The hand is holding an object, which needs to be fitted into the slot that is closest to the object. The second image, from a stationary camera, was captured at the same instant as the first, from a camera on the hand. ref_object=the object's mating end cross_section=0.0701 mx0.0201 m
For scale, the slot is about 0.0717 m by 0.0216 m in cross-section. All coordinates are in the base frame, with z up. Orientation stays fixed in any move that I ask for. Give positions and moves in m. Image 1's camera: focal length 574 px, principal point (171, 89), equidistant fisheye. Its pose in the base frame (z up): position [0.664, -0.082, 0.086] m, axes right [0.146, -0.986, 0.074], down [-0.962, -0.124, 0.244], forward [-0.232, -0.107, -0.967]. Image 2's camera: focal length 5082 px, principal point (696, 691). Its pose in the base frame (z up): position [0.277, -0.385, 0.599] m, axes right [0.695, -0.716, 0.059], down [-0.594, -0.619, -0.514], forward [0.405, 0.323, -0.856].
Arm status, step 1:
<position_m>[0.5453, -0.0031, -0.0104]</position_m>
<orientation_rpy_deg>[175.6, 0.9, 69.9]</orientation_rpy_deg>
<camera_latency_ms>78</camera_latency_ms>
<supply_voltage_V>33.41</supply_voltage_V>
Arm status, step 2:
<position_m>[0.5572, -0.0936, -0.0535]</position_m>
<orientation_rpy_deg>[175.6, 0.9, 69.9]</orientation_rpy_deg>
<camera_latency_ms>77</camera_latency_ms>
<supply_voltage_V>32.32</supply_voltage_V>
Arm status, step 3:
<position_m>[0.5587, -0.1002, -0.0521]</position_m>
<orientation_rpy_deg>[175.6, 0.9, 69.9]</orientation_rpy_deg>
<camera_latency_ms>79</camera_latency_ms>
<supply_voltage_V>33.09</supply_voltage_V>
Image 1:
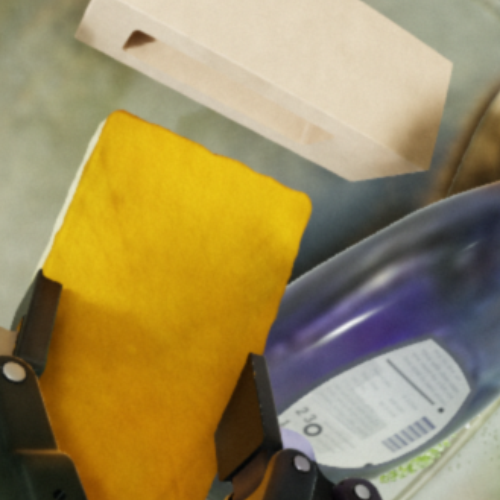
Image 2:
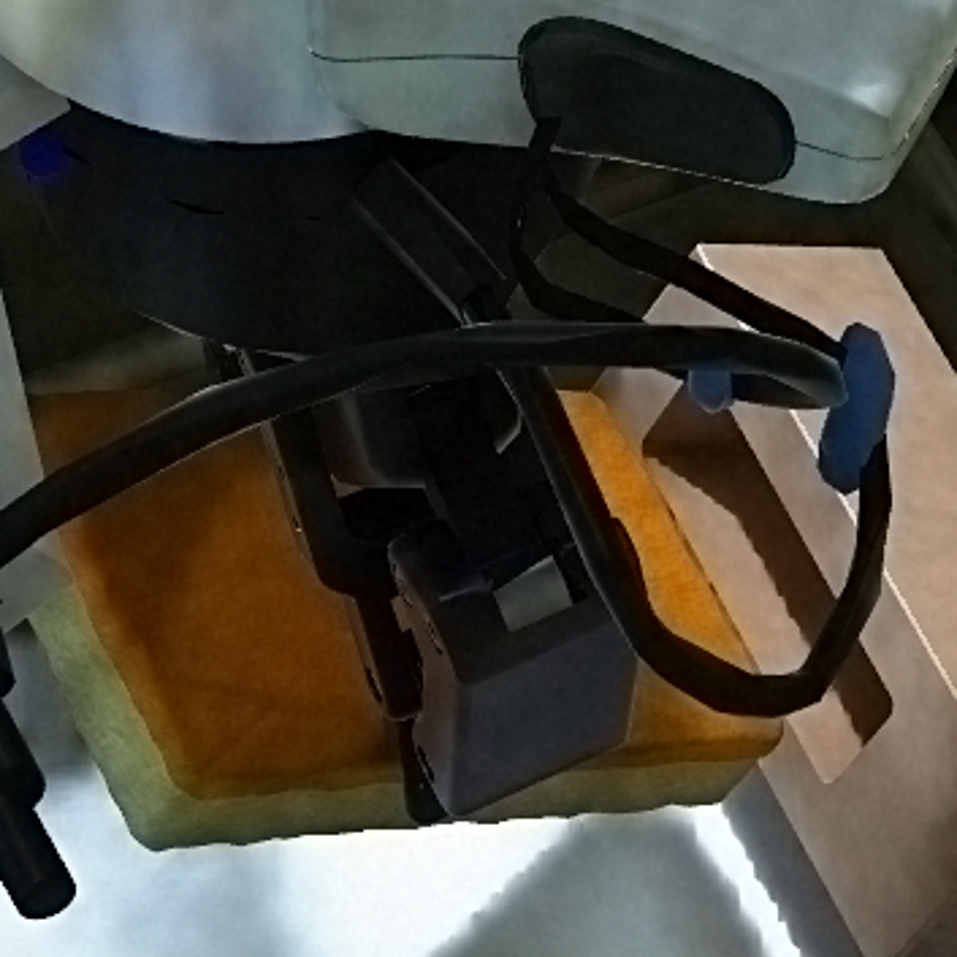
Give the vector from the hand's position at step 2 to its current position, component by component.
[0.0015, -0.0066, 0.0014]
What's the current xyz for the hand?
[0.5587, -0.1002, -0.0521]
